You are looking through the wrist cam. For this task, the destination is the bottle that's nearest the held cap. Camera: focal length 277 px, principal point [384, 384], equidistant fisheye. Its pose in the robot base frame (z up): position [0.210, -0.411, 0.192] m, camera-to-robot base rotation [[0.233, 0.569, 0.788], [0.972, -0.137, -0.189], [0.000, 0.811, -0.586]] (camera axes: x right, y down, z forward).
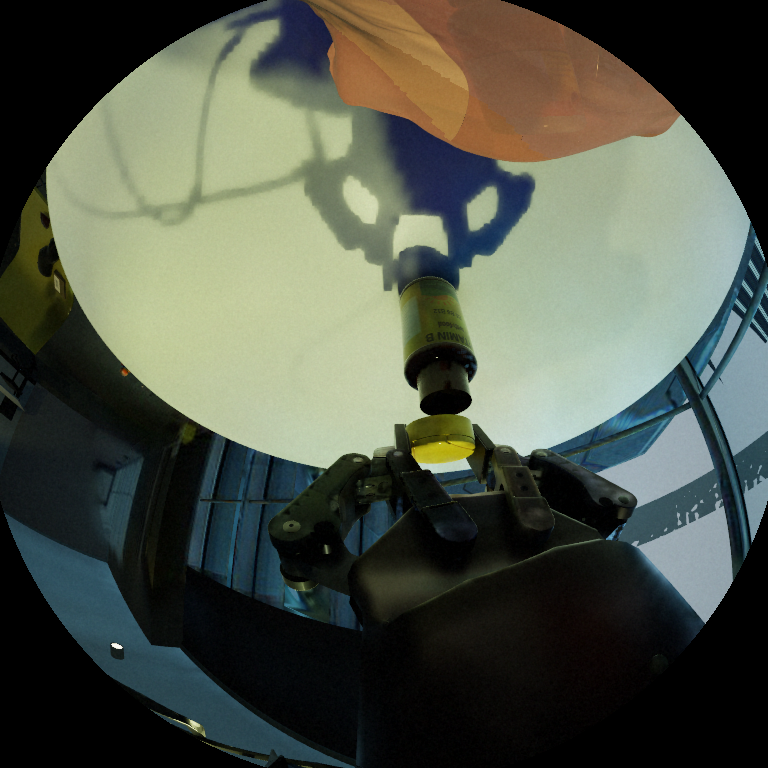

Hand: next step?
Swing the held cap's back end 5° toward the camera, pivoting on its leading end. Shift the held cap 6 mm right and 2 mm toward the camera. Then guide it straight on.
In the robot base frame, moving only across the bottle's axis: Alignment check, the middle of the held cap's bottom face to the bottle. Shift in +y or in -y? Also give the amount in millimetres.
+y, 6 mm
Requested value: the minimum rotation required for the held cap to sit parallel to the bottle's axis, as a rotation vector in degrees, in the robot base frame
[-1, -5, 0]
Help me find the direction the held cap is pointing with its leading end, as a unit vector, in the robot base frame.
[-0.09, 0.01, -1.00]
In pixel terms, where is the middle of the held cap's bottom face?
[438, 428]
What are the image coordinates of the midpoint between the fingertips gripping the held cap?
[435, 438]
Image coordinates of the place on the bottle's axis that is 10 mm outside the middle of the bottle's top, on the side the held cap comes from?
[447, 418]
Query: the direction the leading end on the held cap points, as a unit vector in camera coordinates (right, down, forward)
[-0.01, -0.86, 0.51]
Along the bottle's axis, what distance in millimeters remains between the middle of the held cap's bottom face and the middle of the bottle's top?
15 mm
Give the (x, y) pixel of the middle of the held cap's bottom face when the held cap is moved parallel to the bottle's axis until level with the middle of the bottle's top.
[436, 406]
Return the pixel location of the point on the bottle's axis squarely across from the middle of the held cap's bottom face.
[448, 425]
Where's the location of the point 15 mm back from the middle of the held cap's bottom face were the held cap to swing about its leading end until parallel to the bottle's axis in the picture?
[441, 451]
